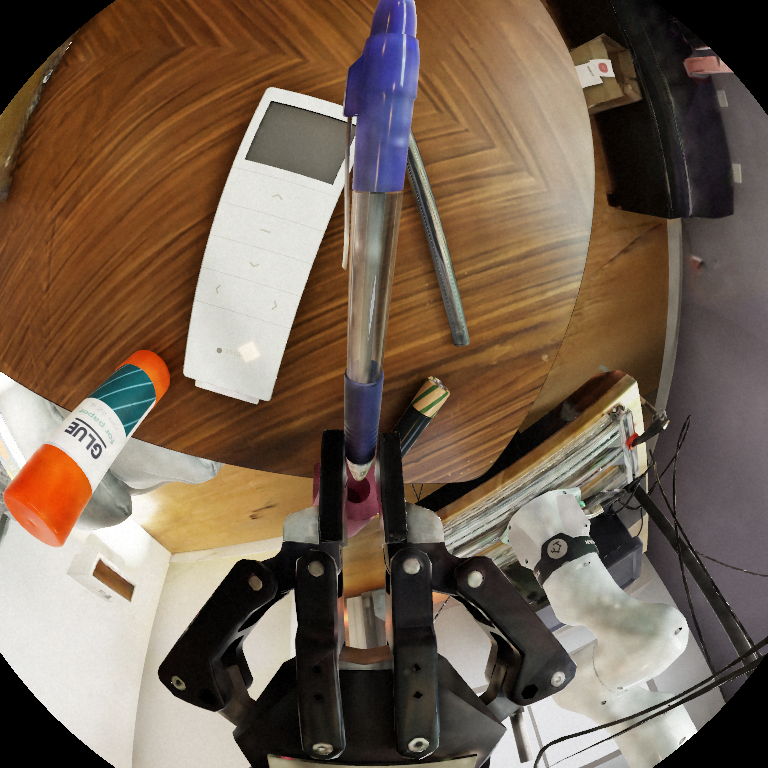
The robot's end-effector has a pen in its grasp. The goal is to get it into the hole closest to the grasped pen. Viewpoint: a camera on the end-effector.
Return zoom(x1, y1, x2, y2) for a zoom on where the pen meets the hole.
zoom(300, 410, 430, 540)
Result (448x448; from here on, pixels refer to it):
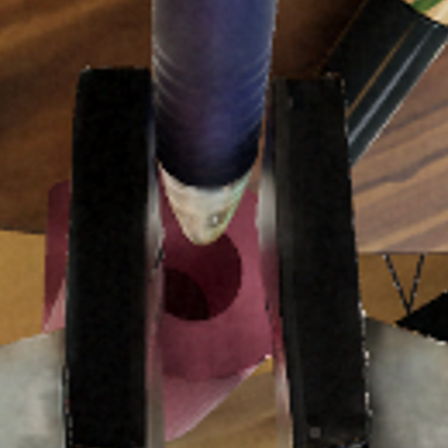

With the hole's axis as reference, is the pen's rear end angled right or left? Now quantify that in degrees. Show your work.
Leading end at [203, 231]
30 mm back along its center line: [210, 79]
If it were straight, that would be at [278, 112]
The difference has a component of 67.6 px left
At about 10.29 px/mm, that's 67.6 / 10.29 = 6.6 mm
Its rear end leans asin(6.6 / 30) = 13° that way, so its leading end points right
Answer: 13 degrees left

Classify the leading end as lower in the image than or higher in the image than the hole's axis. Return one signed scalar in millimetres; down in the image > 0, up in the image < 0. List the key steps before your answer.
Leading end at [203, 231], hole at [192, 269]
Gap along the axis ≈ 4.0 mm
Pushed straight in, it lands at [195, 243]
Its miss has a component of 25.9 px up in the image
Scale that way ≈ 7.68 px/mm
Offset = 25.9 / 7.68 = 3.4 mm
Answer: -3.4

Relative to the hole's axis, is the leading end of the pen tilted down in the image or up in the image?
Down

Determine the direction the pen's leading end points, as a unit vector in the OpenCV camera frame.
[-0.08, 0.71, 0.70]
